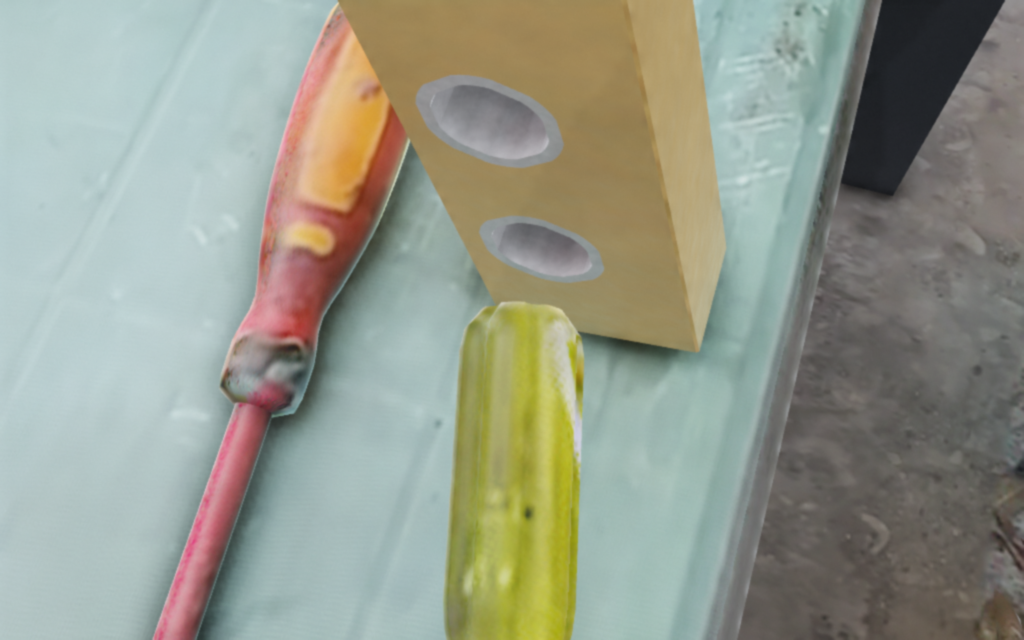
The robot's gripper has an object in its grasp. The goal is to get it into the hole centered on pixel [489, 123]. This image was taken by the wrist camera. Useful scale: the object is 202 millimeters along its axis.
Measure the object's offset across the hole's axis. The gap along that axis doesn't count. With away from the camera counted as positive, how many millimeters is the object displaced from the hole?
-12 mm

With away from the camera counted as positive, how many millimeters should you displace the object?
12 mm

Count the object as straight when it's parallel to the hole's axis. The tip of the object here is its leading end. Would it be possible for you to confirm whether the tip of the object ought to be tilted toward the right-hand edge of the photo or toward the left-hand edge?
It ought to be tilted toward the right-hand edge.

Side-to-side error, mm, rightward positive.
16 mm

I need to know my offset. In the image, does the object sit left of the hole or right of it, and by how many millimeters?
Right of it, 16 mm

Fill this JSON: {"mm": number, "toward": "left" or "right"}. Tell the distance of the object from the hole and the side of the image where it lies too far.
{"mm": 16, "toward": "right"}

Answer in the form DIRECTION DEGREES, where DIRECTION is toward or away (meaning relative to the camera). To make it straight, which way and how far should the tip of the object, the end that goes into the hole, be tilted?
away 4.7

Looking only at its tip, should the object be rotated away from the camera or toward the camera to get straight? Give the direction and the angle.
Away from the camera, 4.7°

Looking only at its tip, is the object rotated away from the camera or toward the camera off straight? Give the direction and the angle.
Toward the camera, 4.7°
